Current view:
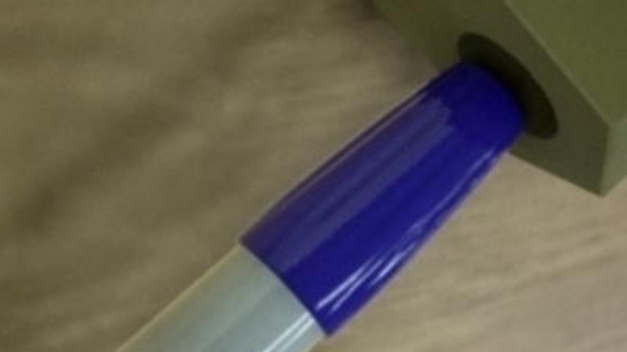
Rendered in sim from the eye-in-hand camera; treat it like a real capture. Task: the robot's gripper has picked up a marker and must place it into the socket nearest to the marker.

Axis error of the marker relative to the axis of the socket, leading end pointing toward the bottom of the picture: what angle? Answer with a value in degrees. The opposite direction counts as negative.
-1
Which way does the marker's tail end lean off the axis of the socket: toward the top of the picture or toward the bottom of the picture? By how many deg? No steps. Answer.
Down, 1 degree
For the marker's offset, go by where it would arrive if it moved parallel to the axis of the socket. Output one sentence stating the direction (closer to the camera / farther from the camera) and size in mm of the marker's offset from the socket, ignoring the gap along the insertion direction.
The marker is 6.7 mm farther from the camera.
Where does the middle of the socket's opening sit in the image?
[506, 86]
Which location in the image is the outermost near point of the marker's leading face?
[502, 85]
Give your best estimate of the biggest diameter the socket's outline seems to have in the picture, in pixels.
138 px
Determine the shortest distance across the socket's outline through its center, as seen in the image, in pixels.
50 px
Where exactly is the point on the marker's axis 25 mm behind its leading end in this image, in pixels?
[373, 204]
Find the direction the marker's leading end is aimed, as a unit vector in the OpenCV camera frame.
[0.73, -0.67, 0.10]
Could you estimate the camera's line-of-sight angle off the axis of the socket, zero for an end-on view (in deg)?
69 degrees
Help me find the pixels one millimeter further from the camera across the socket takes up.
2.4
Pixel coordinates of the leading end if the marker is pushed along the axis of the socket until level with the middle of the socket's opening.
[492, 94]
